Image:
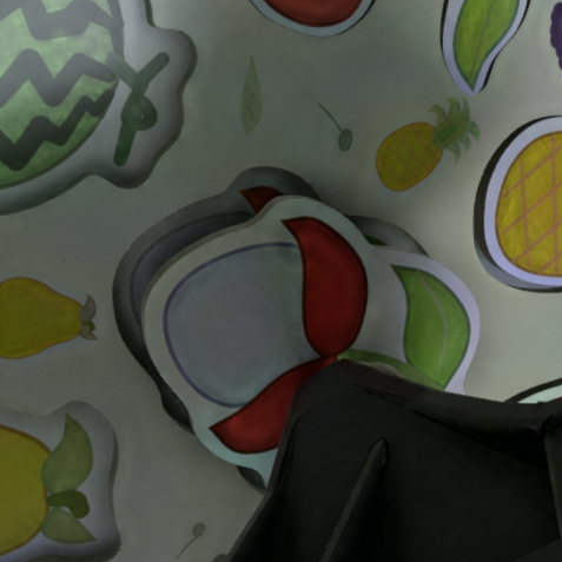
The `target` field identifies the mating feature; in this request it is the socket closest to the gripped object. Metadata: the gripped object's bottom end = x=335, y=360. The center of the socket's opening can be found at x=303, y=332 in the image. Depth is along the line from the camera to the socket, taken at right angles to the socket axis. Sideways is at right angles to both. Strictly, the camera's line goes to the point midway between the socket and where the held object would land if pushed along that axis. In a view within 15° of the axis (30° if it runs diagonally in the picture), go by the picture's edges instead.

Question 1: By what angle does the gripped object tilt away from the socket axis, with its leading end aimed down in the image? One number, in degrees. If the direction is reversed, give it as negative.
-4
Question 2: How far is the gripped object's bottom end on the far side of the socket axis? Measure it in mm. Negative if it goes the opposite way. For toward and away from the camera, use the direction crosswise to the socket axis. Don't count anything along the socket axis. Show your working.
Leading end at x=335, y=360, socket at x=303, y=332
Gap along the axis ≈ 6.4 mm
Pushed straight in, it lands at x=320, y=349
Its miss has a component of 24.0 px farther from the camera
Scale that way ≈ 4.37 px/mm
Offset = 24.0 / 4.37 = 5.5 mm
=> 5.5
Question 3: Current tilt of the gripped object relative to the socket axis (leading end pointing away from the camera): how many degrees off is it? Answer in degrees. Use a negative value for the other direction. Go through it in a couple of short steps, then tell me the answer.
If it were straight, the gripped object would be seen about 35° from end-on
It's seen about 28° from end-on
Its rear end leans 35 - 28 = 7° closer to the camera, so its leading end points farther from the camera
=> 7
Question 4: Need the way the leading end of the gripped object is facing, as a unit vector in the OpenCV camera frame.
[-0.35, -0.23, 0.91]
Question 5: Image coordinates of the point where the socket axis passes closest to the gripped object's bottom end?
x=317, y=343
